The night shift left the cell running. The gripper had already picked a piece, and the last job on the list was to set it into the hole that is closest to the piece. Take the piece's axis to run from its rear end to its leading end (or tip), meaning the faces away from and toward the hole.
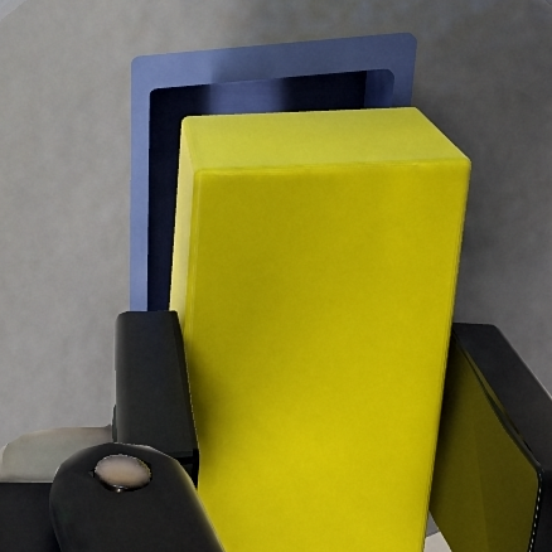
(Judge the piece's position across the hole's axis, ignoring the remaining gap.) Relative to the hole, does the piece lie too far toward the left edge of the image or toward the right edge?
It lies too far toward the right edge.

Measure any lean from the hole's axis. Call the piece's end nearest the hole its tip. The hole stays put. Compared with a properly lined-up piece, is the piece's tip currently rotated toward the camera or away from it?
The tip is rotated 10° away from the camera.

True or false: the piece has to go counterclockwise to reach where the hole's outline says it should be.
True.

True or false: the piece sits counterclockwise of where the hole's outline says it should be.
False.

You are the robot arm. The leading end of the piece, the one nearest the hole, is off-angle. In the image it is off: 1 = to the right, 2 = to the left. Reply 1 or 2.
2

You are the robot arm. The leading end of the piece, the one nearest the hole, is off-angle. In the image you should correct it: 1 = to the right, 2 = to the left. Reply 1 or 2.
1

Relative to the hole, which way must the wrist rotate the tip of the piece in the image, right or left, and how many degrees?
Right, 2 degrees
